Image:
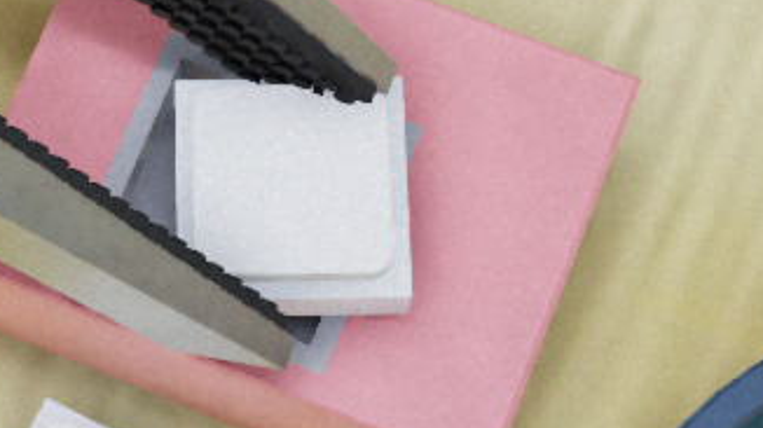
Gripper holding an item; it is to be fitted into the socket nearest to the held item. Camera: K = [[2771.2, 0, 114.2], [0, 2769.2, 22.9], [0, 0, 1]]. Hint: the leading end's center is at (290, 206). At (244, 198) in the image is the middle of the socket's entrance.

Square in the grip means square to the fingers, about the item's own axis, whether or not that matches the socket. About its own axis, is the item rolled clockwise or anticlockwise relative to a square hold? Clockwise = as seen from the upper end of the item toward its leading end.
anticlockwise

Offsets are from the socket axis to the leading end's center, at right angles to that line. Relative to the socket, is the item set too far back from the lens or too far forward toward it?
Too far forward toward the lens, 1.3 mm.

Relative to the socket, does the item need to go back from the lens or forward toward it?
Back from the lens, 1.3 mm.

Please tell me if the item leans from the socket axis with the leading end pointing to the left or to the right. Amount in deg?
0°

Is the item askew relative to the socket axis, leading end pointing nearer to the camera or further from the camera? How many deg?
1° further

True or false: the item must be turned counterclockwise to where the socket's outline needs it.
False

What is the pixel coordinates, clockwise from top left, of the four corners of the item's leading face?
(175, 101), (398, 97), (408, 314), (179, 318)

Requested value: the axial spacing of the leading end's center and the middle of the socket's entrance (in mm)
1.7

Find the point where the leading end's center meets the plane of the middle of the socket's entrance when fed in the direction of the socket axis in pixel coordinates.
(290, 210)
